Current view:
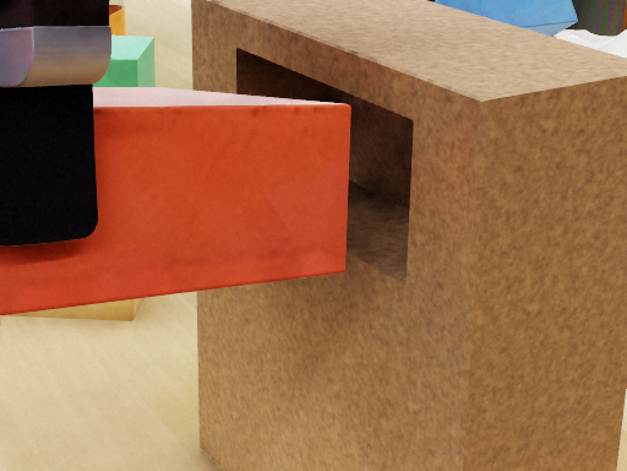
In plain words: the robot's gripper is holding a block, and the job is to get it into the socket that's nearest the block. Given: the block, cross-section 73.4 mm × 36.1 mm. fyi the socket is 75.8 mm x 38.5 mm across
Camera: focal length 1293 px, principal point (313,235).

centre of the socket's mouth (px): (315,158)
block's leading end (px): (243,172)
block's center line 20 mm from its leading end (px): (171,176)
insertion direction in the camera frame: [0.84, -0.19, 0.51]
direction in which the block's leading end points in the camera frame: [0.76, -0.07, 0.64]
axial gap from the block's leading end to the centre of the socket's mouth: 19.9 mm
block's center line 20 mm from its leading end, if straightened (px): (166,187)
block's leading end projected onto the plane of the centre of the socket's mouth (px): (314,159)

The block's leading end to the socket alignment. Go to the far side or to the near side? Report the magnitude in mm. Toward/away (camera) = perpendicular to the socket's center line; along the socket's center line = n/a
0.2 mm to the near side

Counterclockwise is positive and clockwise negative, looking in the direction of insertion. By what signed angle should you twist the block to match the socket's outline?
-10°

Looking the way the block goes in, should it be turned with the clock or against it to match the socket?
With it

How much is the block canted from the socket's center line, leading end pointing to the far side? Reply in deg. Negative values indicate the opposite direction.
9

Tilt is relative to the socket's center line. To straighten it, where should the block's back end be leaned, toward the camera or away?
It should be leaned away from the camera.
